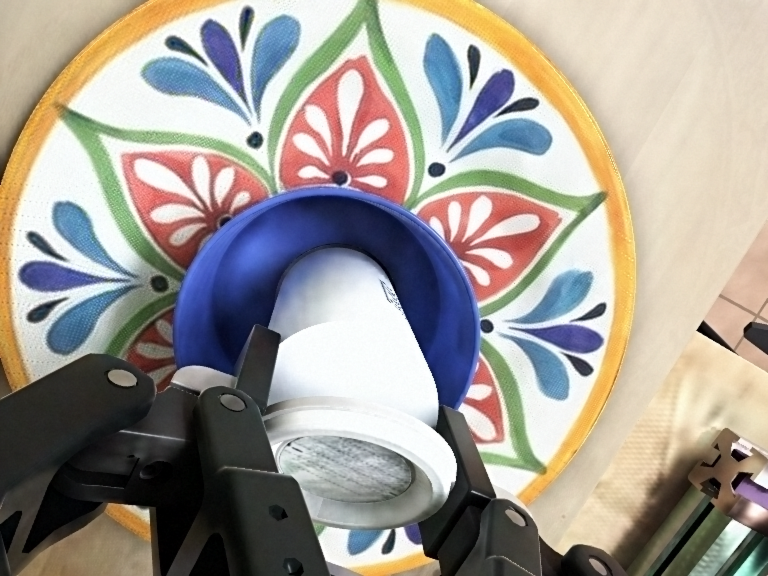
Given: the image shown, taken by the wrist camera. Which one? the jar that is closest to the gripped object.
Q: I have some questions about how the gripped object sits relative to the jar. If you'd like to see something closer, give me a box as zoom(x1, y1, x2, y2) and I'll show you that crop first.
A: zoom(90, 136, 530, 576)
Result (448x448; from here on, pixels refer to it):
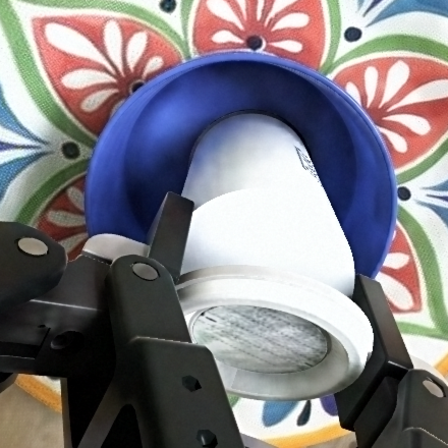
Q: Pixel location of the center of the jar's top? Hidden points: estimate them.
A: (258, 282)
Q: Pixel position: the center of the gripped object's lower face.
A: (261, 330)
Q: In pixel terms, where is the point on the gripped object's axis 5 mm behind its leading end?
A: (257, 351)
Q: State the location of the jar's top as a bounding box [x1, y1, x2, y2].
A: [158, 189, 354, 369]
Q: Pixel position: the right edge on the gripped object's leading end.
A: (373, 342)
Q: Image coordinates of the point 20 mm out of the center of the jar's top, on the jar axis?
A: (261, 323)
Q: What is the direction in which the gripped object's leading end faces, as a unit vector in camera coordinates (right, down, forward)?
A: [0.11, -0.70, 0.71]
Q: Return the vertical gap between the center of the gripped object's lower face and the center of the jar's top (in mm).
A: 17
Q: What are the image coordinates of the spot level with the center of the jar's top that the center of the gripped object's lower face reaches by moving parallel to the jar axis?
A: (258, 295)
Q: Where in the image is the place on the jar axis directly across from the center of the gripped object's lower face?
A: (260, 315)
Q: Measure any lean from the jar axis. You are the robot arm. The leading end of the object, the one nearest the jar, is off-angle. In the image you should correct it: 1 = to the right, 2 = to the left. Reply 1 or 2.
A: 2
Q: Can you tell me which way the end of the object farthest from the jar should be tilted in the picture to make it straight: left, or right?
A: Right
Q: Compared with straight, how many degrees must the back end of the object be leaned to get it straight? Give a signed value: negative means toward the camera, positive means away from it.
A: -30°
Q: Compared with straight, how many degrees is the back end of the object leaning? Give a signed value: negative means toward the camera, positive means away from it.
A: +30°
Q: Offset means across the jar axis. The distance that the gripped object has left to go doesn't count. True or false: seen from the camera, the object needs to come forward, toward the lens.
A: True
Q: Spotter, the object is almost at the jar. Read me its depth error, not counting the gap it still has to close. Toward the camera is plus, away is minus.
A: -4 mm
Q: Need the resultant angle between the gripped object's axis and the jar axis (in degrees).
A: 32
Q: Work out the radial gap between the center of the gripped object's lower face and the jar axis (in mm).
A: 4
